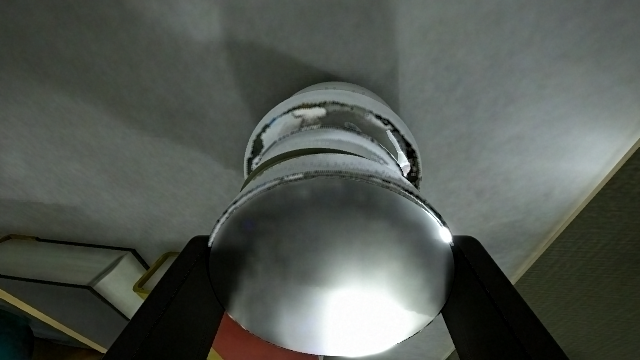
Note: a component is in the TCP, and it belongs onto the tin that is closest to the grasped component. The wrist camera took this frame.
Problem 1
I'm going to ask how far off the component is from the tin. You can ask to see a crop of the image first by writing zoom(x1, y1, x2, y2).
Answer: zoom(190, 20, 530, 360)
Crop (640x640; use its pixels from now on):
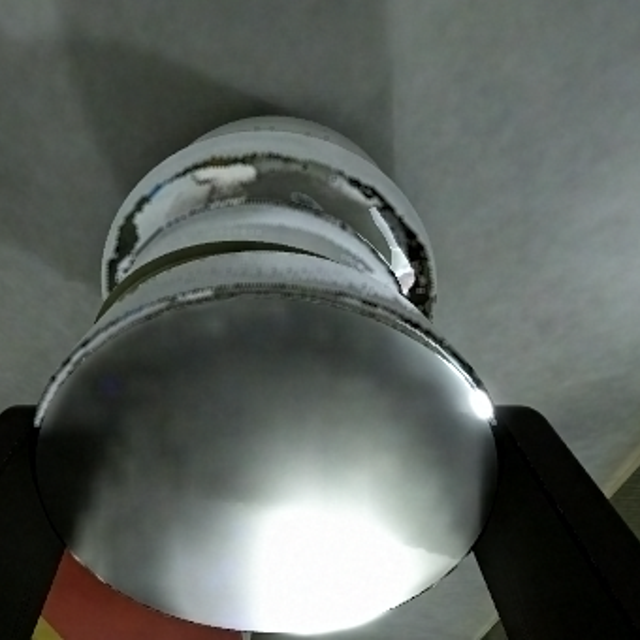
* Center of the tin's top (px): (248, 394)
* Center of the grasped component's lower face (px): (260, 437)
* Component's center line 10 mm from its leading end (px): (260, 489)
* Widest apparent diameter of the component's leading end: 392 px
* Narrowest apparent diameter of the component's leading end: 308 px
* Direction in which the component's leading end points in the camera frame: [0.04, -0.40, 0.92]
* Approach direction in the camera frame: [0.12, -0.55, 0.83]
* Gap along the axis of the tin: 8.5 mm
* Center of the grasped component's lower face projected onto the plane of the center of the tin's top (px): (264, 397)

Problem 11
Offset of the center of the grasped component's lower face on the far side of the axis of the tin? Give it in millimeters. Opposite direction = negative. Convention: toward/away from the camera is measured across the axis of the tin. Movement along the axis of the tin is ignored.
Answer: 0.3

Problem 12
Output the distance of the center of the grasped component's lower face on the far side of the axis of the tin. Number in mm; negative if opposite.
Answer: 0.3

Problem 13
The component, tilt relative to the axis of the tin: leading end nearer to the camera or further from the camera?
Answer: Further

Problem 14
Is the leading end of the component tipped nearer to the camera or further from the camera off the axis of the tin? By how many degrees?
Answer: Further, 11°

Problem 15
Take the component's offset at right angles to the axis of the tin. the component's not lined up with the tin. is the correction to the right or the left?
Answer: to the left

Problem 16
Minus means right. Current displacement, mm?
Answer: -2.9 mm
